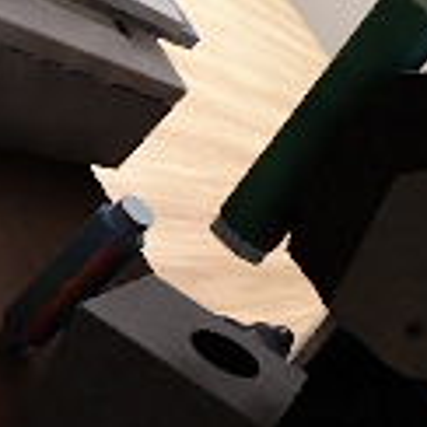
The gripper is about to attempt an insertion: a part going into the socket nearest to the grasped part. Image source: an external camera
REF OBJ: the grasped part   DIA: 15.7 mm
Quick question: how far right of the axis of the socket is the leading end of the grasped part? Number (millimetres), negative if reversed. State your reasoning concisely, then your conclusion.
Leading end at (234, 244), socket at (225, 353)
Gap along the axis ≈ 27.0 mm
Pushed straight in, it lands at (180, 340)
Its miss has a component of 45.6 px left
Scale that way ≈ 4.16 px/mm
Offset = 45.6 / 4.16 = 11.0 mm
Answer: -11.0
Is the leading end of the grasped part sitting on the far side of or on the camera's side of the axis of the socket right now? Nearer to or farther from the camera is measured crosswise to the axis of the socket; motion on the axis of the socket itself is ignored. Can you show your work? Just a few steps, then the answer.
Leading end at (234, 244), socket at (225, 353)
Gap along the axis ≈ 27.0 mm
Pushed straight in, it lands at (180, 340)
Its miss has a component of 11.0 px towards the camera
Scale that way ≈ 1.7 px/mm
Offset = 11.0 / 1.7 = 6.5 mm
Answer: camera's side
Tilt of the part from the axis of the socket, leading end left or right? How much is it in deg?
left, 8 degrees
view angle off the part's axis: 77 degrees
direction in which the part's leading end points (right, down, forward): [-0.63, 0.73, 0.26]
